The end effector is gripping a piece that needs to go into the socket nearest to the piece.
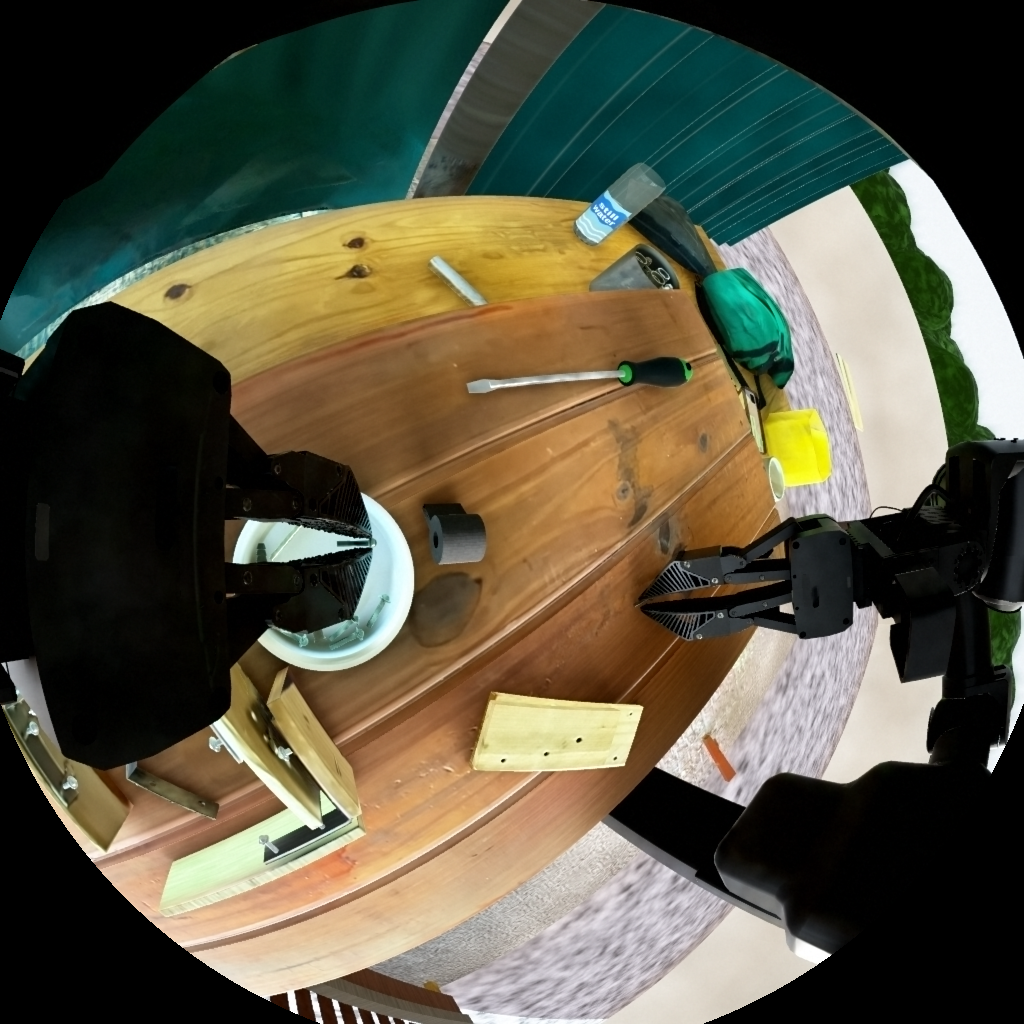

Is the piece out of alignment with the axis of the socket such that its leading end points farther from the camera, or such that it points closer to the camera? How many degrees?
Closer, 13°
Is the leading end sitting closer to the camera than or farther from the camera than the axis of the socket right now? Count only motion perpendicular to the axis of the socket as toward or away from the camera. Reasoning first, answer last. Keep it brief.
Leading end at (376, 542), socket at (435, 539)
Gap along the axis ≈ 31.7 mm
Pushed straight in, it lands at (431, 540)
Its miss has a component of 4.1 px farther from the camera
Scale that way ≈ 0.48 px/mm
Offset = 4.1 / 0.48 = 8.5 mm
Answer: Farther
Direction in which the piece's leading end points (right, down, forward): [0.97, -0.03, 0.26]
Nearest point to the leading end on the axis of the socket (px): (378, 542)
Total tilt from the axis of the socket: 13°
